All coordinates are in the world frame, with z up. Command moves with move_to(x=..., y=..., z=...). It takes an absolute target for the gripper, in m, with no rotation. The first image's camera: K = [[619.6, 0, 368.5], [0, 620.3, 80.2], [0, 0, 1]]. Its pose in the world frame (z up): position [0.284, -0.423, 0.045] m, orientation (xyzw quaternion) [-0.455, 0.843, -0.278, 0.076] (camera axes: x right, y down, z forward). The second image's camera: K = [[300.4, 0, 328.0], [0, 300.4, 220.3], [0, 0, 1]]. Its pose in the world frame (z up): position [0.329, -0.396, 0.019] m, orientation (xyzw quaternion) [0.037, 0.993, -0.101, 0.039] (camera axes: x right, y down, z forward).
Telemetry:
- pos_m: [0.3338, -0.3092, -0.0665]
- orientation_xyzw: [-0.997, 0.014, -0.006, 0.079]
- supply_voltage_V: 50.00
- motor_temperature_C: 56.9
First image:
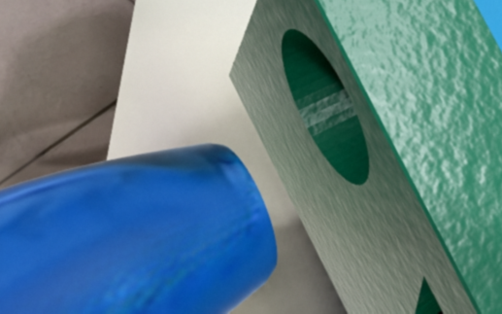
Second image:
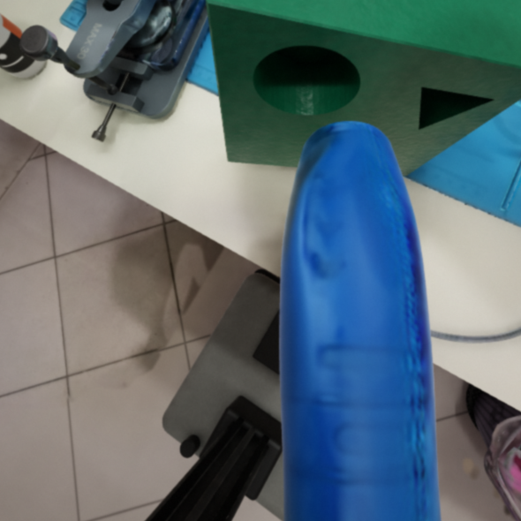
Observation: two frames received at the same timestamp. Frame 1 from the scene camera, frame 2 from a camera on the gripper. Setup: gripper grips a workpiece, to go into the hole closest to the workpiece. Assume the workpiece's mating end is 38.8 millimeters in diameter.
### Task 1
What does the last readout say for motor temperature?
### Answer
56.9 C
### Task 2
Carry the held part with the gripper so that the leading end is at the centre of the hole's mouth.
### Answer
move_to(x=0.3464, y=-0.3361, z=-0.0691)
